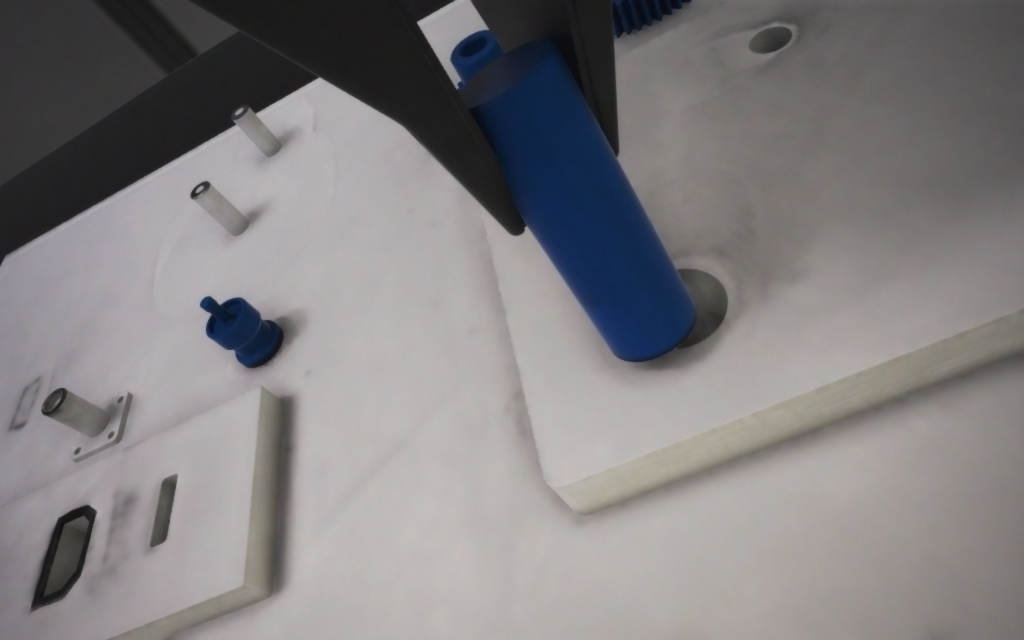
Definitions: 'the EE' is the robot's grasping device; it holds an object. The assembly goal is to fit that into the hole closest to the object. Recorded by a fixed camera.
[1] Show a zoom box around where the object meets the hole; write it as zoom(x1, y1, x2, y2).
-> zoom(380, 30, 850, 500)
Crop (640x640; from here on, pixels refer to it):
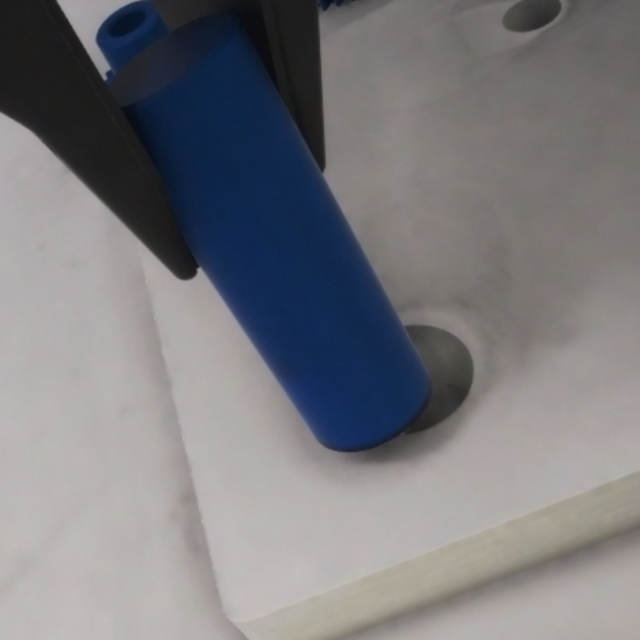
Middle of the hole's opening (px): [403, 377]
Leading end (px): [371, 405]
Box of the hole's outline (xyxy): [338, 324, 472, 434]
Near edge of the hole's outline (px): [427, 428]
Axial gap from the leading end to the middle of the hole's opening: 4.1 mm
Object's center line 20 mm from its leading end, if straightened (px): [322, 303]
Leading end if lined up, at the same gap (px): [396, 359]
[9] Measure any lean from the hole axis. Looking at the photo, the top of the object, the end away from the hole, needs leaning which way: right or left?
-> right
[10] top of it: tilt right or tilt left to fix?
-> right
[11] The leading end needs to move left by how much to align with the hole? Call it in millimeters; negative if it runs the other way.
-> -5.1
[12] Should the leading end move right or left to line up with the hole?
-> Right
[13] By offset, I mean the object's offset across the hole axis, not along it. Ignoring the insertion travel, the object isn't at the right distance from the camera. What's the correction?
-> Move it farther from the camera.
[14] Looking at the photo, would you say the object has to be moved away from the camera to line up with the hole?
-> Yes
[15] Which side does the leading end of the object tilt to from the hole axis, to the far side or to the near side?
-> Near side
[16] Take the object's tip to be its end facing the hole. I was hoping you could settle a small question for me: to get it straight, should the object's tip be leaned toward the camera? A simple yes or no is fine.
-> No
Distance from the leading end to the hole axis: 7.3 mm
